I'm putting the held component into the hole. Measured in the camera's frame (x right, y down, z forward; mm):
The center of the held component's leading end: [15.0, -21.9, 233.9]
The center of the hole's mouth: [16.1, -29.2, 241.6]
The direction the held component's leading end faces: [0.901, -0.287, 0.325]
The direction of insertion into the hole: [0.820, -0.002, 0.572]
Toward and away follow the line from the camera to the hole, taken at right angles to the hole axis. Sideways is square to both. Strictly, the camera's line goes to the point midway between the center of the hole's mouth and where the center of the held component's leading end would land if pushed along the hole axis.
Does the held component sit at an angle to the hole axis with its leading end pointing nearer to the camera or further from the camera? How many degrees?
Nearer, 12.7°
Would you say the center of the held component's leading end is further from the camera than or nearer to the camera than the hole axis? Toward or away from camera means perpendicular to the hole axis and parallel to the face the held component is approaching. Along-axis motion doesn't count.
Nearer
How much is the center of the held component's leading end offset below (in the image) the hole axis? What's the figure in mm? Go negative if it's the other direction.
+6
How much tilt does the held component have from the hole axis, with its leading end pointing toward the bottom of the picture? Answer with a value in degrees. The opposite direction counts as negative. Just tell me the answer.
-18.4
